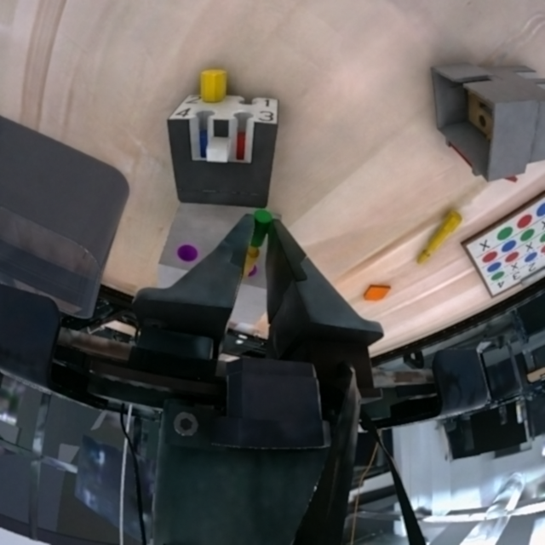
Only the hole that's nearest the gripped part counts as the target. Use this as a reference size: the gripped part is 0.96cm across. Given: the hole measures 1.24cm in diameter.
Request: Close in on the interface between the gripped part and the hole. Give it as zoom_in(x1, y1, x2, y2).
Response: zoom_in(190, 230, 290, 330)
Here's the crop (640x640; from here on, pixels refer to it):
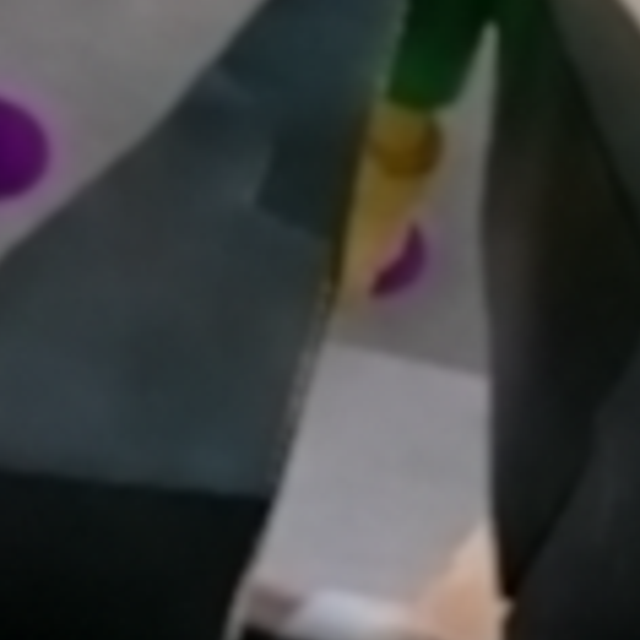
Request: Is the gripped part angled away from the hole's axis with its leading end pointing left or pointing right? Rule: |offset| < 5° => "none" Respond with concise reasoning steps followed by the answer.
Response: Leading end at (341,304)
30 mm back along its center line: (400,117)
If it were straight, that would be at (437,130)
The difference has a component of 38.5 px left
At about 11.3 px/mm, that's 38.5 / 11.3 = 3.4 mm
Its back end leans asin(3.4 / 30) = 7° that way, so its leading end points right
Final answer: Right
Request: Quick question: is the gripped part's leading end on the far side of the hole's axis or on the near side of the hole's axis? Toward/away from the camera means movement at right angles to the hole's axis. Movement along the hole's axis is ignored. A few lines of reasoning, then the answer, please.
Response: Leading end at (341,304), hole at (363,240)
Gap along the axis ≈ 0.8 mm
Pushed straight in, it lands at (339,308)
Its miss has a component of 71.3 px to the near side
Scale that way ≈ 7.71 px/mm
Offset = 71.3 / 7.71 = 9.2 mm
Final answer: Near side
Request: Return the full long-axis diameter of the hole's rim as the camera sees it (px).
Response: 118
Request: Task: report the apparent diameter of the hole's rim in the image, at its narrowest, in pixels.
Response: 92
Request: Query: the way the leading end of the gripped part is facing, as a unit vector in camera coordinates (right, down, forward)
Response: [-0.25, 0.56, 0.79]
